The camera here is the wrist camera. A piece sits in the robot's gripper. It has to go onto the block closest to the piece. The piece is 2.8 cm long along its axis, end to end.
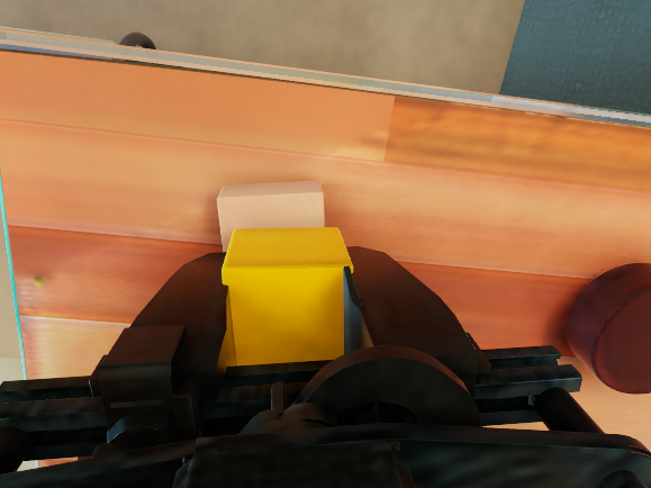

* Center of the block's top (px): (274,245)
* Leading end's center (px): (287,275)
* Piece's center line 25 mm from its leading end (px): (288,318)
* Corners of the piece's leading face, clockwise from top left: (233,227), (339,225), (336,318), (238,321)
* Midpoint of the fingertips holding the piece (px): (288,294)
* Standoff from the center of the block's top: 2.0 mm
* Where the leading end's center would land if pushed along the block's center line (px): (287,272)
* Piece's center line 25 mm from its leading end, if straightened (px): (286,320)
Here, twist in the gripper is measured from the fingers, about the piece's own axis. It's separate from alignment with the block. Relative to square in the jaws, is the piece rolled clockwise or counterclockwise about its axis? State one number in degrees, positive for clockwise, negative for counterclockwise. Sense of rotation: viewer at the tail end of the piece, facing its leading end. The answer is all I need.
2
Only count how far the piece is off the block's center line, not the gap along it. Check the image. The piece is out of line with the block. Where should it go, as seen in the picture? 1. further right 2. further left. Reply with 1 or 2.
2
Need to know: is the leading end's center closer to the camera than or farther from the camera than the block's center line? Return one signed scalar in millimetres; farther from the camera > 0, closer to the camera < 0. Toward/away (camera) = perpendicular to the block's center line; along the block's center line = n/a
8.0
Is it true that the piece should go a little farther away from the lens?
No
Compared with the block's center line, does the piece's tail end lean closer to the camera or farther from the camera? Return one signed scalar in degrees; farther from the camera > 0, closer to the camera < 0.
-1
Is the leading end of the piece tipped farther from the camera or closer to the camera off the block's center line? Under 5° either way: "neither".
neither
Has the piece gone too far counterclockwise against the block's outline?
No
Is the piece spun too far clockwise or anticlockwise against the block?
clockwise
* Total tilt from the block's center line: 2°
